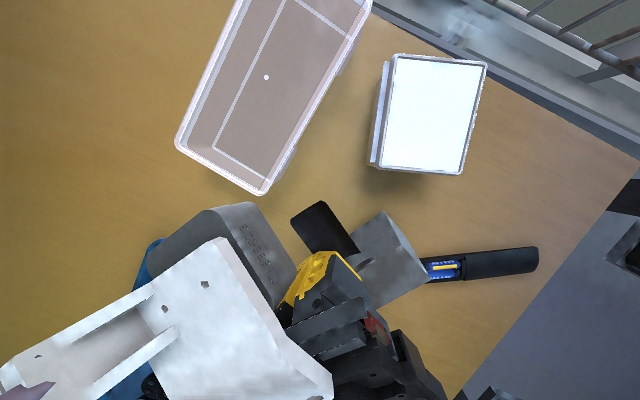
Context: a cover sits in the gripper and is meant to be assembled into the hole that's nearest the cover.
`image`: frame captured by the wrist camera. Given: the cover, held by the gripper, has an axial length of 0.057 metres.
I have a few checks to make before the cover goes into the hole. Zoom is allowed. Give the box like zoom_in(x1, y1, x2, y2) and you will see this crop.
zoom_in(290, 200, 430, 340)
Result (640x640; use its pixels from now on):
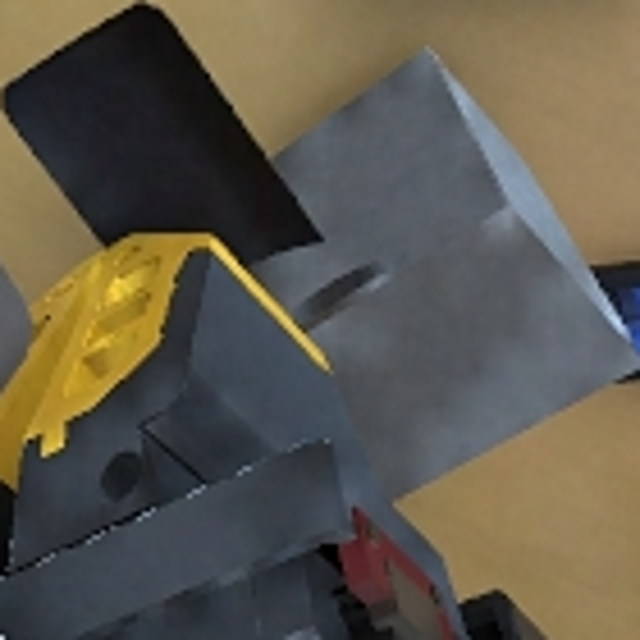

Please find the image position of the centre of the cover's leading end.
(242, 275)

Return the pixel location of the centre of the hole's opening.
(323, 298)

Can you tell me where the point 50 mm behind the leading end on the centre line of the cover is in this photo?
(92, 72)

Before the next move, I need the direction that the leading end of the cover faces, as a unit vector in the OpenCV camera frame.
[0.57, 0.80, 0.18]

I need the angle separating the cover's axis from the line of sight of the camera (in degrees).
62°

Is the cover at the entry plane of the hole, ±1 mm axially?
No

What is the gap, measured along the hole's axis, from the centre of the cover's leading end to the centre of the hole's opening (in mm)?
15.1 mm

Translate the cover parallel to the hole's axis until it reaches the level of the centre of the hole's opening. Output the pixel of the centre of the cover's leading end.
(291, 328)

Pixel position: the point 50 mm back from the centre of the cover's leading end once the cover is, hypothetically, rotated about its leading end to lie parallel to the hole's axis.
(67, 89)

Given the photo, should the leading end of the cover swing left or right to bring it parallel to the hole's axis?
Right

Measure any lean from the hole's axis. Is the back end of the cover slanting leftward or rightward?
It slants rightward.

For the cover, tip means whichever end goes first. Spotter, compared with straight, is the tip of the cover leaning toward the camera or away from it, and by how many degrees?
Away from the camera, 2°

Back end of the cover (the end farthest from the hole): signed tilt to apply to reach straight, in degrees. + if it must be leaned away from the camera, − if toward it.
2°
